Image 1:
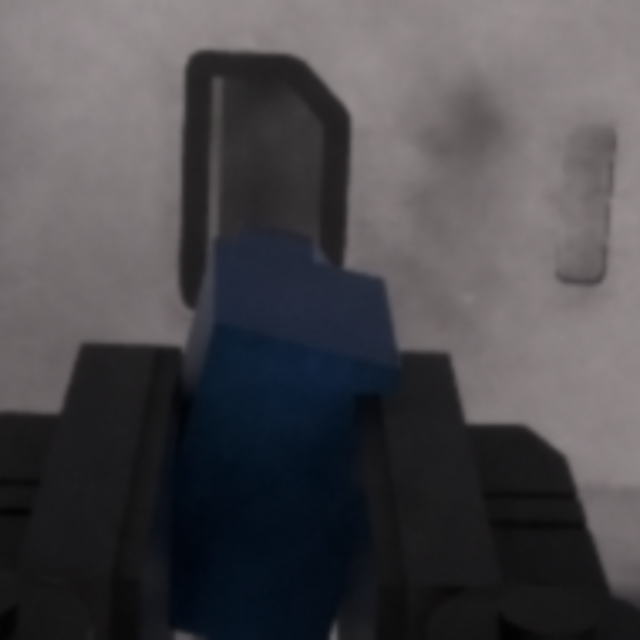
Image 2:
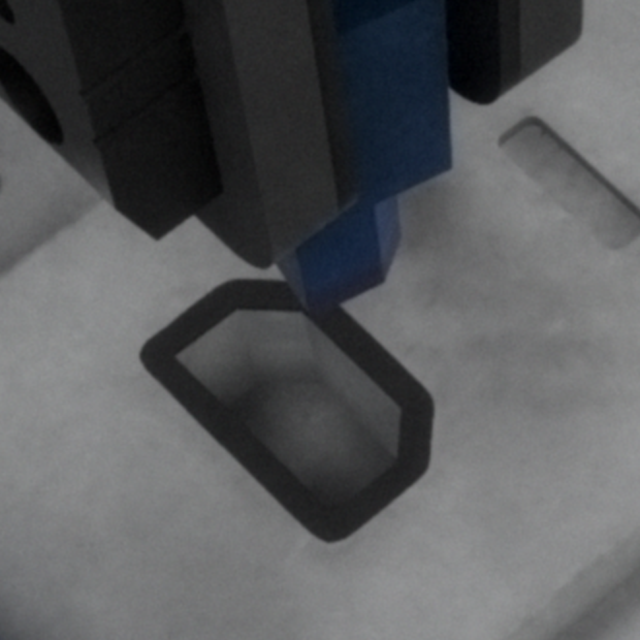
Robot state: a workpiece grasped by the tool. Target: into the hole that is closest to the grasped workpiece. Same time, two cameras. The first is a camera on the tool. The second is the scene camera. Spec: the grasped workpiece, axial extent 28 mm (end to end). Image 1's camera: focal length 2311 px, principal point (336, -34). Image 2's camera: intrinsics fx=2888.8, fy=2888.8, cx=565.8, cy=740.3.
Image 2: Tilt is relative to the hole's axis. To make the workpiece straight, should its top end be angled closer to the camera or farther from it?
It should be angled closer to the camera.

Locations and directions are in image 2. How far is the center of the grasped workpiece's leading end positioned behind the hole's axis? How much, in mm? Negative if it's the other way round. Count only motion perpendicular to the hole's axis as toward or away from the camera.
-2

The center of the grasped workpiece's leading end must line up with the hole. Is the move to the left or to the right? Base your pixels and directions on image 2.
left

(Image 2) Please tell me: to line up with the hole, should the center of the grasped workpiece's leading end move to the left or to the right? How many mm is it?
left, 4 mm
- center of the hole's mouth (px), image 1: (264, 186)
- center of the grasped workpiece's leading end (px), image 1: (266, 341)
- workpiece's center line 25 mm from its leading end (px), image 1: (263, 478)
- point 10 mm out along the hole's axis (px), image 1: (255, 222)
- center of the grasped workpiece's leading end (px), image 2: (303, 200)
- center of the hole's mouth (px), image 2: (300, 393)
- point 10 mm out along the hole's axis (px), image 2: (281, 324)
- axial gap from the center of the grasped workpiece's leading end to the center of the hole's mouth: 28 mm
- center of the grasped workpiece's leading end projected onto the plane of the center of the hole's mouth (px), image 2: (353, 404)
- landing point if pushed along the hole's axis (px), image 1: (289, 226)
